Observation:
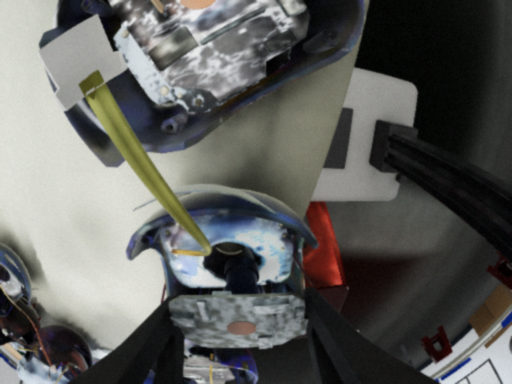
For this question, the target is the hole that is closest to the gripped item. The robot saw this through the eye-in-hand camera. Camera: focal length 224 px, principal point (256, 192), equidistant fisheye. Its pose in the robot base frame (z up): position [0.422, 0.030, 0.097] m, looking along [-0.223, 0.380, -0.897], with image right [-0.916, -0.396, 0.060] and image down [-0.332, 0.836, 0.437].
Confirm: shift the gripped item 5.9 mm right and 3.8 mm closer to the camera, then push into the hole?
No. That move goes the wrong way. Shift the gripped item 5.9 mm left and 3.8 mm closer to the camera. Then slide it straight in.

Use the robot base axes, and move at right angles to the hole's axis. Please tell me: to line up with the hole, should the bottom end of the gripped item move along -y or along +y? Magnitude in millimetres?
-y, 1.6 mm

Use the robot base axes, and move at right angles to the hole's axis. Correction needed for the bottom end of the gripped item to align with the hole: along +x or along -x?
+x

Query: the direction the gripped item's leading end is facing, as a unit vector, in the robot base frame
[-0.02, 0.00, -1.00]

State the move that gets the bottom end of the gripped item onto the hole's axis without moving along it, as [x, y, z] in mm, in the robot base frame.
[6.9, -1.6, 0.0]

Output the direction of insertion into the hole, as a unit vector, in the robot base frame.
[0.00, 0.00, -1.00]

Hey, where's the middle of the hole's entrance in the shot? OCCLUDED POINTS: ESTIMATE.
(229, 261)

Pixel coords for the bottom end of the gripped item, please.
(241, 268)

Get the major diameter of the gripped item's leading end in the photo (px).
34 px

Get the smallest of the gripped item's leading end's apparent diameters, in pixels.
23 px

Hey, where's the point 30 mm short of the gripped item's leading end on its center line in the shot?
(241, 321)

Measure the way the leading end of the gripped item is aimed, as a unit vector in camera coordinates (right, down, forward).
[-0.04, -0.43, 0.90]

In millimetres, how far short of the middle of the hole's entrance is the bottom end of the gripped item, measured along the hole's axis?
0.3 mm

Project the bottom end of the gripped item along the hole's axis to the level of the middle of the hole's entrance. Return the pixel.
(241, 267)

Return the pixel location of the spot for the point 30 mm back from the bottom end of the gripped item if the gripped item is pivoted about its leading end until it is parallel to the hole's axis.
(242, 321)
